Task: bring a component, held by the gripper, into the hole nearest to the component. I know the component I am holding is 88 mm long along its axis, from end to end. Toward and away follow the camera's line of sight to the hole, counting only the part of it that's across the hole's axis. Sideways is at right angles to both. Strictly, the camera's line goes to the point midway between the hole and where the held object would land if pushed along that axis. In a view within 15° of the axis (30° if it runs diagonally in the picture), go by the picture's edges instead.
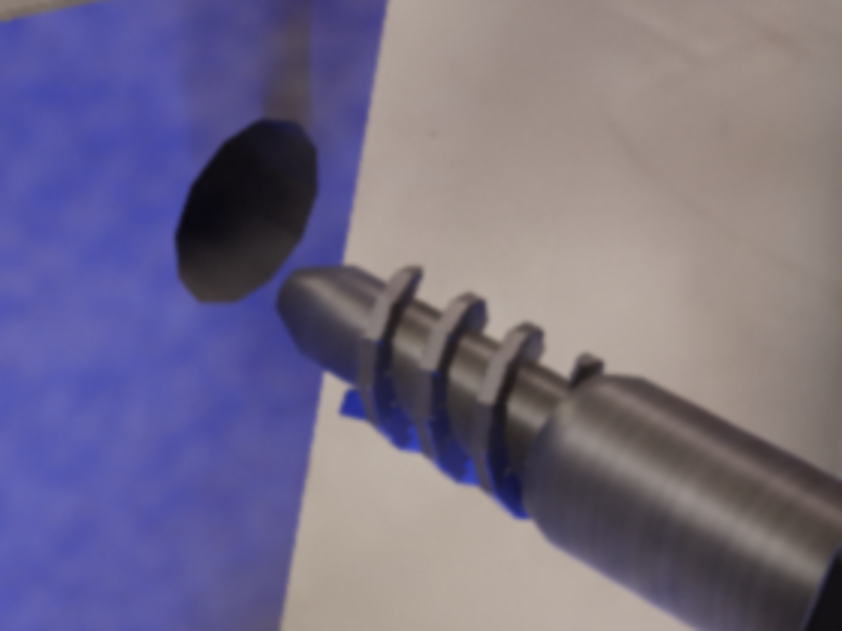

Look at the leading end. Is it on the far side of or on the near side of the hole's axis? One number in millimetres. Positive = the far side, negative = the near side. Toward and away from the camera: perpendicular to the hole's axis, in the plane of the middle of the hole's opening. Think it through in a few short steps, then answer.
Leading end at [292, 291], hole at [248, 212]
Gap along the axis ≈ 3.1 mm
Pushed straight in, it lands at [262, 274]
Its miss has a component of 42.4 px to the far side
Scale that way ≈ 7.72 px/mm
Offset = 42.4 / 7.72 = 5.5 mm
Answer: 5.5

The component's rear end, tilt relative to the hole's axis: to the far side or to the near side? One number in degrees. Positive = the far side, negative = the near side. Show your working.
Leading end at [292, 291]
30 mm back along its center line: [627, 477]
If it were straight, that would be at [621, 476]
The difference has a component of 6.3 px to the far side
At about 6.74 px/mm, that's 6.3 / 6.74 = 0.9 mm
Its rear end leans asin(0.9 / 30) = 2° that way, so its leading end points to the near side
Answer: 2

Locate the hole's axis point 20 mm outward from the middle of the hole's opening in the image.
[456, 324]

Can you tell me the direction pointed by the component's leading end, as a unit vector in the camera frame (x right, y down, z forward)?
[-0.63, -0.36, 0.69]

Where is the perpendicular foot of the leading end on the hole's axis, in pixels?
[278, 228]
